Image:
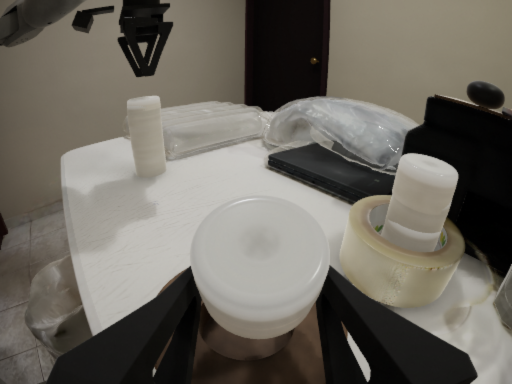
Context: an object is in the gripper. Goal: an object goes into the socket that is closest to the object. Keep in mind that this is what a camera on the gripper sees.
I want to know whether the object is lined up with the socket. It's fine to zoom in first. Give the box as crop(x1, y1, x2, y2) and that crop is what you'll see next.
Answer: crop(100, 84, 400, 384)
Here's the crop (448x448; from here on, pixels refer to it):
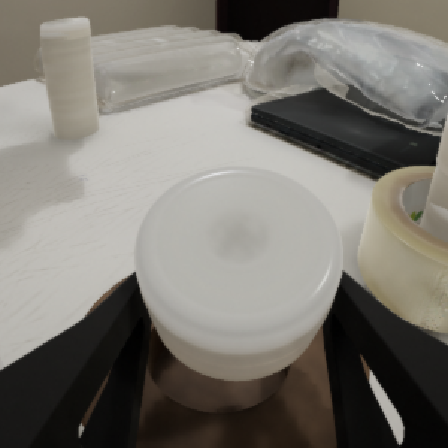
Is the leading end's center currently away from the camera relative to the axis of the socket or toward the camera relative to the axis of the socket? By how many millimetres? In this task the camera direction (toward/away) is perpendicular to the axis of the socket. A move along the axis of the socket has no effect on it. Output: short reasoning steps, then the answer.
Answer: Leading end at (237, 298), socket at (218, 349)
Gap along the axis ≈ 33.3 mm
Pushed straight in, it lands at (235, 357)
Its miss has a component of 8.2 px toward the camera
Scale that way ≈ 2.12 px/mm
Offset = 8.2 / 2.12 = 3.9 mm
=> Toward, 3.9 mm
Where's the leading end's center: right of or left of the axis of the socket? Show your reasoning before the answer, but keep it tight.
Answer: Leading end at (237, 298), socket at (218, 349)
Gap along the axis ≈ 33.3 mm
Pushed straight in, it lands at (235, 357)
Its miss has a component of 16.7 px right
Scale that way ≈ 2.68 px/mm
Offset = 16.7 / 2.68 = 6.2 mm
=> Right
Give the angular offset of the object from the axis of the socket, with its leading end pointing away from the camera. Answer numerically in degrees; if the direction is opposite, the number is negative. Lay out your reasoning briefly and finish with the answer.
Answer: If it were straight, the object would be seen about 43° from end-on
It's seen about 25° from end-on
Its top leans 43 - 25 = 18° toward the camera, so its leading end points away from the camera
=> 18
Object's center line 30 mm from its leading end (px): (239, 247)
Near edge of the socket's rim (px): (216, 413)
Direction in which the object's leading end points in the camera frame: [-0.01, 0.71, 0.70]
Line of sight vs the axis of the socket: 35°
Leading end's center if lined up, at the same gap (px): (217, 289)
